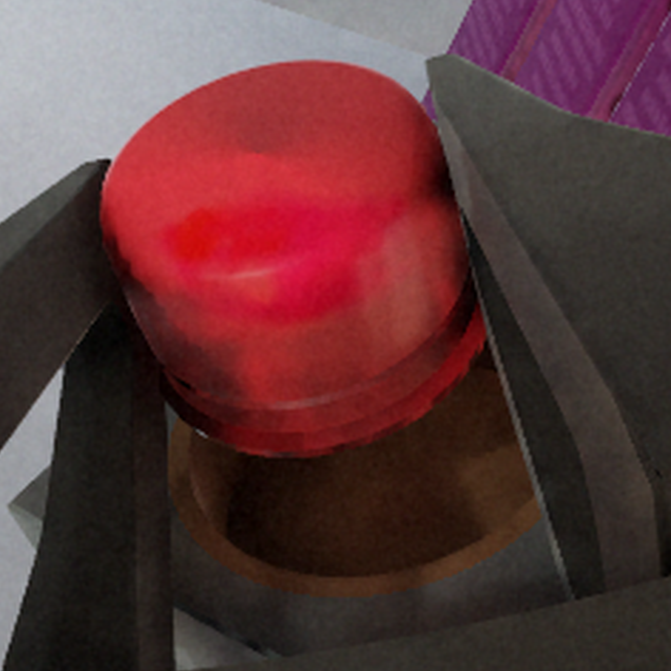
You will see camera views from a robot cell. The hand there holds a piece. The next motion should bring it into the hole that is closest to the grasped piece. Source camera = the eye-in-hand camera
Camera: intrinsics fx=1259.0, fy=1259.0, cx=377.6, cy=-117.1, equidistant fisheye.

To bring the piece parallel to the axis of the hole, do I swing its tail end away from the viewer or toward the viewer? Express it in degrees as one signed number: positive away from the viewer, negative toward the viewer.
4
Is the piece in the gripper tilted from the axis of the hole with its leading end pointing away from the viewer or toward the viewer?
away
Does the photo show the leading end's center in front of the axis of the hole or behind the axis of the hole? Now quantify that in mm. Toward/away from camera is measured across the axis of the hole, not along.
2.2 mm behind
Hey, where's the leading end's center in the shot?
(321, 321)
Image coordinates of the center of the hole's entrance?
(376, 418)
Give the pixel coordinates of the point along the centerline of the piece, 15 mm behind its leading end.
(278, 206)
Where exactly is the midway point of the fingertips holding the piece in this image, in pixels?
(282, 166)
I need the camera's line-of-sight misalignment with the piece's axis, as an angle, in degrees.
45
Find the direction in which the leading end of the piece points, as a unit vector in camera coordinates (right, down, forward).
[0.22, 0.87, 0.44]
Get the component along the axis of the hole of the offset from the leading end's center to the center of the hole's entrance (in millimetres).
12.6
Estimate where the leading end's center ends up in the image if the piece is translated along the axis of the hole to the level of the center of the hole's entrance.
(354, 410)
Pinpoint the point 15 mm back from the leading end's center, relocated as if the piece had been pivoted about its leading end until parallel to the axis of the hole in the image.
(277, 198)
